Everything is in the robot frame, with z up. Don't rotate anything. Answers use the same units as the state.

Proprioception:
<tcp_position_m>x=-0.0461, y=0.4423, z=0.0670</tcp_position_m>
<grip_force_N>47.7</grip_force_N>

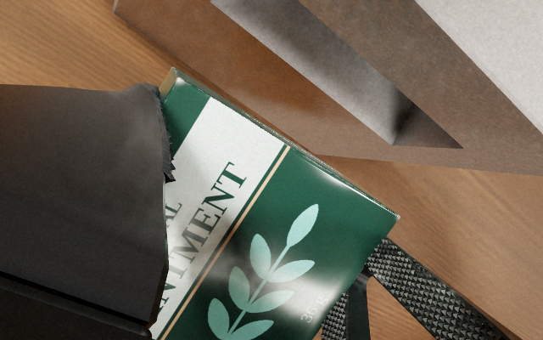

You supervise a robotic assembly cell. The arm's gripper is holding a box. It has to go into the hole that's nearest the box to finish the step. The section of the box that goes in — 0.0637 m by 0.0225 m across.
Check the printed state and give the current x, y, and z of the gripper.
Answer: x=-0.0461, y=0.4423, z=0.0670
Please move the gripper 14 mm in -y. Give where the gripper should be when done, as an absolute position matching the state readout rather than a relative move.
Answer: x=-0.0461, y=0.4283, z=0.0670
